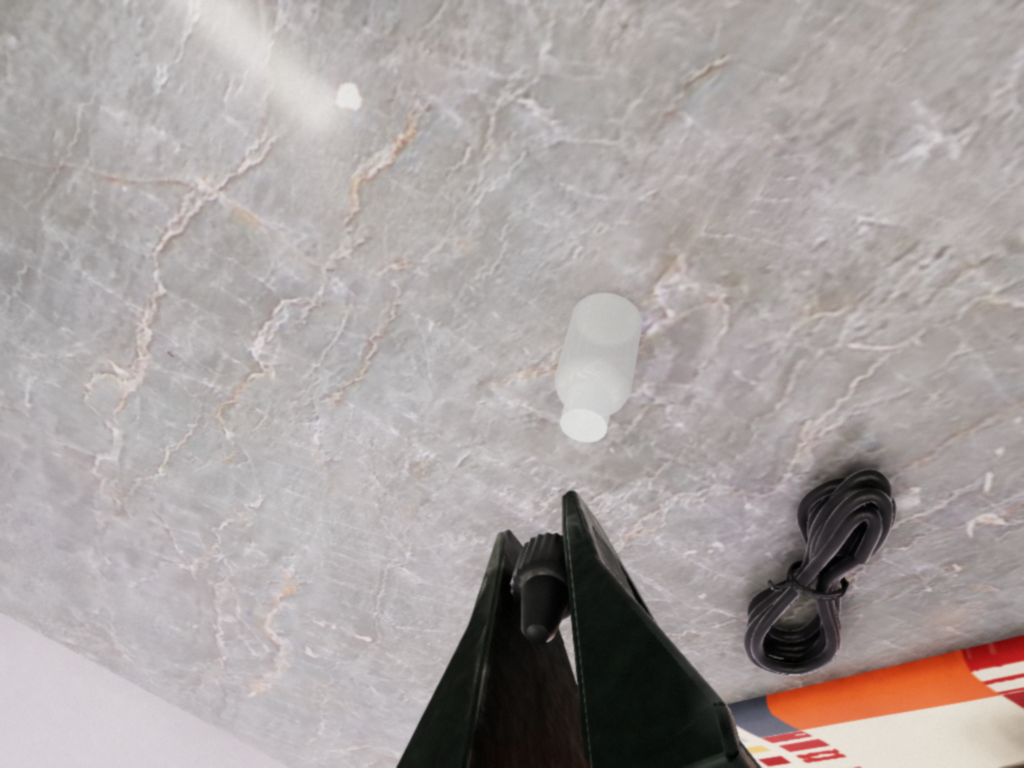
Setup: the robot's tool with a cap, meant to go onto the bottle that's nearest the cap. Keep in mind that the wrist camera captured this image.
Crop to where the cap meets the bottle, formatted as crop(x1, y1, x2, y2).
crop(340, 298, 810, 768)
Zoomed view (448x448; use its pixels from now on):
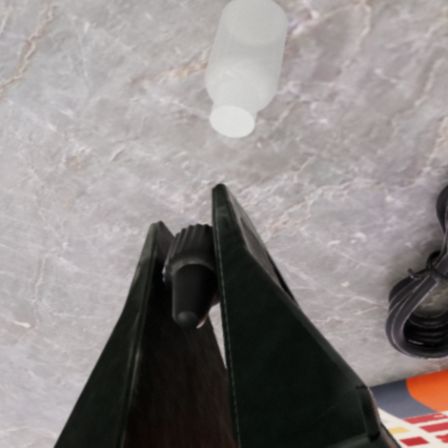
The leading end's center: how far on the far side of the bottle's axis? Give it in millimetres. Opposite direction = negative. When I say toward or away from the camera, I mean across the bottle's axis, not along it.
8
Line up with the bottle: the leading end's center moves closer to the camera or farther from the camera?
closer
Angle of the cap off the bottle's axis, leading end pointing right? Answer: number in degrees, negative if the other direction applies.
0
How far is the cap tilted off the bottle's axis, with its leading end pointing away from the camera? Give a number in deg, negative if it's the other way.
25
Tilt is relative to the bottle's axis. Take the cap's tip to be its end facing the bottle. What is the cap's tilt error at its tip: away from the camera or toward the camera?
The tip is off by 25° away from the camera.
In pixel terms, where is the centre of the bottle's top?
(232, 121)
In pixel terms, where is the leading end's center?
(202, 252)
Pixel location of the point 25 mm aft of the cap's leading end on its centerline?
(188, 319)
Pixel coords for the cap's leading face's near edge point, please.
(209, 224)
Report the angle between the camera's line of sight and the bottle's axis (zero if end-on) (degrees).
46 degrees
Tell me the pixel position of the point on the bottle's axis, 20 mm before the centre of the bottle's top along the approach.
(219, 181)
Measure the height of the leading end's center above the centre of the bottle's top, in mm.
35 mm
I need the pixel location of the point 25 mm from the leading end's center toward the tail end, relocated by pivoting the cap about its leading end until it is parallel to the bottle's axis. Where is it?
(180, 354)
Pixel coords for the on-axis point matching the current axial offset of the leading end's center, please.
(207, 233)
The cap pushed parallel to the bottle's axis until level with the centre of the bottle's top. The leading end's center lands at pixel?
(227, 142)
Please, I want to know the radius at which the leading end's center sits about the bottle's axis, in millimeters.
8 mm
